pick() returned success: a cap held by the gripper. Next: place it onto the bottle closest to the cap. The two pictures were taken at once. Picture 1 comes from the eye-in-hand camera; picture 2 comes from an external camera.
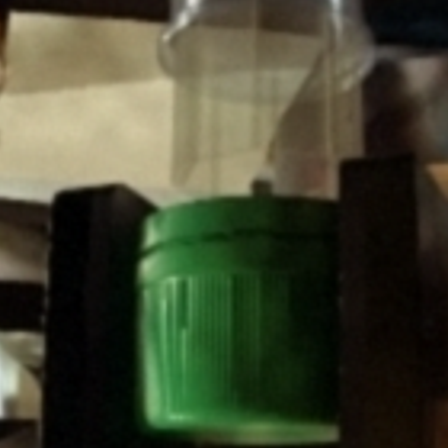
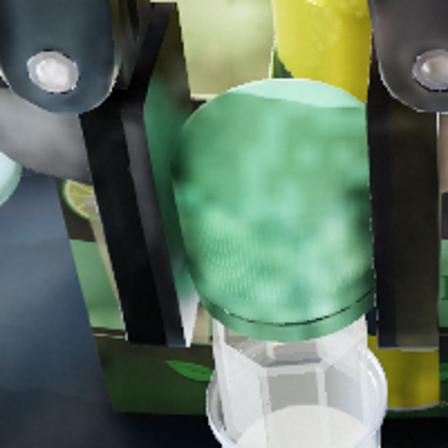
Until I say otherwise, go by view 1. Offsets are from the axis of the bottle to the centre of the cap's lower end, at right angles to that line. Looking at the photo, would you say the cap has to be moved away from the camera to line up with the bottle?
Yes
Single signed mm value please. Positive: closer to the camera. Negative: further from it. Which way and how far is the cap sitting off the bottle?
3.0
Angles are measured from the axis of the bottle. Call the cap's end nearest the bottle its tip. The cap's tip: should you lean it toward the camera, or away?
away
